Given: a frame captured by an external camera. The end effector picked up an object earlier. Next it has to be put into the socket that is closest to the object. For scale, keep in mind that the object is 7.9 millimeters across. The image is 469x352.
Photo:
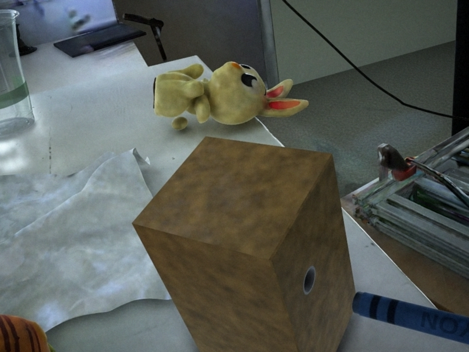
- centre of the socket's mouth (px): [309, 280]
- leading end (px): [355, 302]
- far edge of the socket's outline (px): [313, 281]
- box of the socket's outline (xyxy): [304, 268, 314, 292]
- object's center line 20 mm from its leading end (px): [416, 317]
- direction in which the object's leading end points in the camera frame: [-0.82, -0.11, 0.56]
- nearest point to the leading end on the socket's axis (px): [359, 293]
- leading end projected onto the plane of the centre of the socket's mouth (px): [305, 287]

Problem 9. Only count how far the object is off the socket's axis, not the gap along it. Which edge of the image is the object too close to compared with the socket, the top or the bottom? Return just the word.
bottom

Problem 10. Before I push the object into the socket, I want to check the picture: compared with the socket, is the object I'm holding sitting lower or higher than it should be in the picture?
lower

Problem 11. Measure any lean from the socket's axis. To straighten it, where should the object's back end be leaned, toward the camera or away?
It should be leaned away from the camera.

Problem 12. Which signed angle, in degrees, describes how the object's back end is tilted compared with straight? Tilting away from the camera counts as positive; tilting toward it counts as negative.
-3°

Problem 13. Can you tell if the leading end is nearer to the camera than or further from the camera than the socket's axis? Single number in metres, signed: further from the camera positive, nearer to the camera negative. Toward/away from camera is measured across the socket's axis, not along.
-0.002

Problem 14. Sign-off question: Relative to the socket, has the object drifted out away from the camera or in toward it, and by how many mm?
In toward the camera, 2 mm
